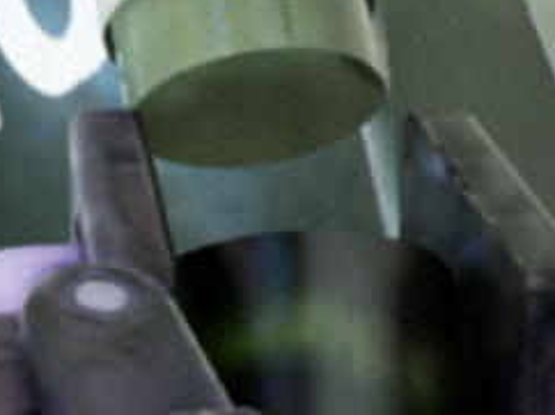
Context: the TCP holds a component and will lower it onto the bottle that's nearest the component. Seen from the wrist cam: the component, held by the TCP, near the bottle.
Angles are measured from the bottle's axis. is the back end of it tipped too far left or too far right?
left

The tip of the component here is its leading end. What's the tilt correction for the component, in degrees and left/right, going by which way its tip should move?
5° left

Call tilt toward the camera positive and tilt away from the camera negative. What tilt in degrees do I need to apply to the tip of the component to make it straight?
+2°

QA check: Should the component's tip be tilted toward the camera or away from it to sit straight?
The tip should be tilted 2° toward the camera.

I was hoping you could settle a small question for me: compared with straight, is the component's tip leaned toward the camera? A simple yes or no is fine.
No
